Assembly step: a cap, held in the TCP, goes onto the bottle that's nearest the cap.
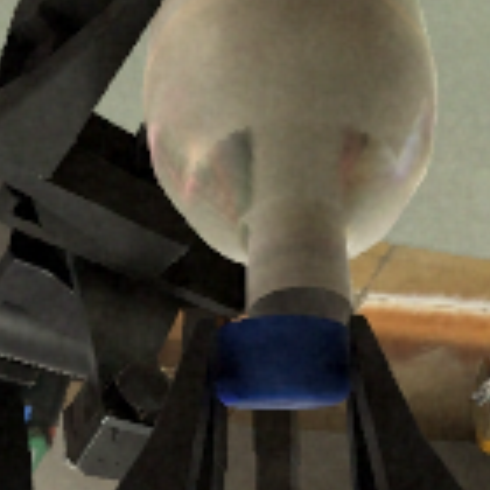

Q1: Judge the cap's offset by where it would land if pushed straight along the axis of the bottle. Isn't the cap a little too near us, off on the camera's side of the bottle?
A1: Yes
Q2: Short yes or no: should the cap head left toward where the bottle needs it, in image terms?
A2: No
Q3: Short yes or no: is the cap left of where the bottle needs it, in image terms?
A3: Yes
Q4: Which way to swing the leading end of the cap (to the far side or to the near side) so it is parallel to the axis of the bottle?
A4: Far side
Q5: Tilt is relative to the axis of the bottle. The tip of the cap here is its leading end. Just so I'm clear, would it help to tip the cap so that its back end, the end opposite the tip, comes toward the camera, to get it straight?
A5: Yes
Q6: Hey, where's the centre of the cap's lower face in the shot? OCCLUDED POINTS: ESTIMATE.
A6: (281, 332)
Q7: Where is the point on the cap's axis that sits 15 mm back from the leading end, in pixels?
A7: (283, 401)
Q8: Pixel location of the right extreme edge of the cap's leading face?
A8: (347, 330)
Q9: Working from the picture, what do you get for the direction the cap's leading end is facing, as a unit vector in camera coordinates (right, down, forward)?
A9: [-0.03, -0.98, 0.21]
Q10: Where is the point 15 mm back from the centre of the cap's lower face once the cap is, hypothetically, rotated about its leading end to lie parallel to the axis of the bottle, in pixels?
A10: (283, 396)
